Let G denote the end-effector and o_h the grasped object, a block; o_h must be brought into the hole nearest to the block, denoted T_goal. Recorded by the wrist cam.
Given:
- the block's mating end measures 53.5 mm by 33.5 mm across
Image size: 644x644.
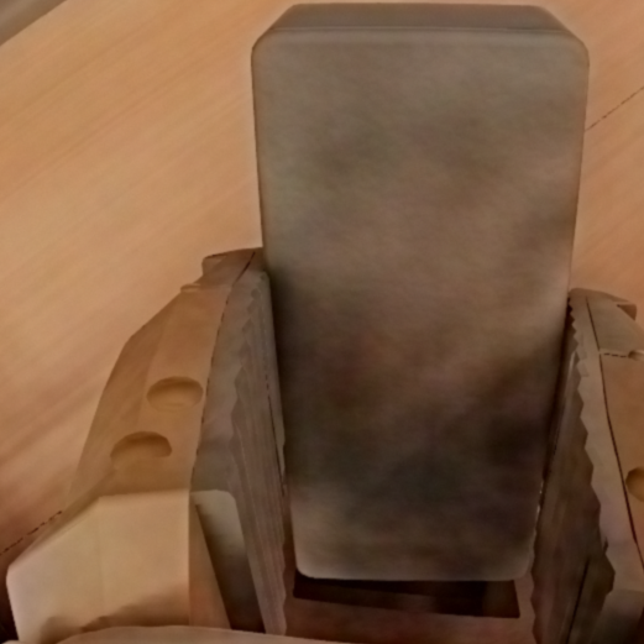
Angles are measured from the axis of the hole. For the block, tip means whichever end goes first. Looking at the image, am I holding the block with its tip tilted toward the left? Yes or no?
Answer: No
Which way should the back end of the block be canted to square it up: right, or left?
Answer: It should be canted right.
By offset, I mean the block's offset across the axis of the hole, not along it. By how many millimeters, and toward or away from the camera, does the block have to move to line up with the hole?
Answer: 3 mm toward the camera.
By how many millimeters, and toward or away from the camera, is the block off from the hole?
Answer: 3 mm away from the camera.
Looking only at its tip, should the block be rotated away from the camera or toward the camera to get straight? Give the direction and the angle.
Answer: Toward the camera, 8°
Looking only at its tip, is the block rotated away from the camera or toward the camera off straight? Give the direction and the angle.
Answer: Away from the camera, 8°
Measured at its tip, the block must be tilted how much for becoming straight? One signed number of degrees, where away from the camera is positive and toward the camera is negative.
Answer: -8°
